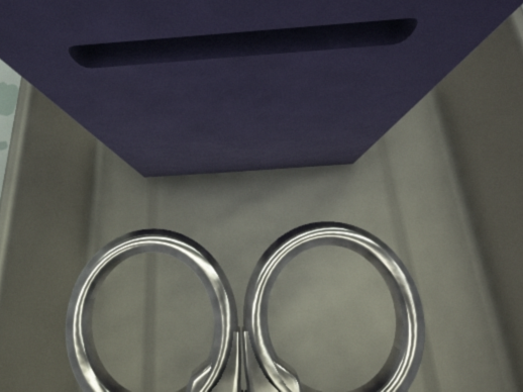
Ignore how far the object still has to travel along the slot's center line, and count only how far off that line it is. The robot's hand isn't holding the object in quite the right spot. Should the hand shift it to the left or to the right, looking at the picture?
It should shift it to the right.
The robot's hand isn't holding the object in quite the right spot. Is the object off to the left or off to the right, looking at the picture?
It's off to the left.
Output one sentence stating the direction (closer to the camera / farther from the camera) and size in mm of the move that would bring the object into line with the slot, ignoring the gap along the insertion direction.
Move it 7.9 mm closer to the camera.
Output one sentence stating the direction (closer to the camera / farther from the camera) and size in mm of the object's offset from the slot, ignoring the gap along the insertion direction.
The object is 7.9 mm farther from the camera.
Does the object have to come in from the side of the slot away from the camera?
Yes
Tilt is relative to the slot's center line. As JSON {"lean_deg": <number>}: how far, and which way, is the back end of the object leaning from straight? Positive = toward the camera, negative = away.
{"lean_deg": -6}
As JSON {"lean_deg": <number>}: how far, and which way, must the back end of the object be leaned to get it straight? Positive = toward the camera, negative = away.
{"lean_deg": 6}
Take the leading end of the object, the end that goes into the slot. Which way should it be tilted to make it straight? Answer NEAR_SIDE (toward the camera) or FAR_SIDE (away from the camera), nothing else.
FAR_SIDE
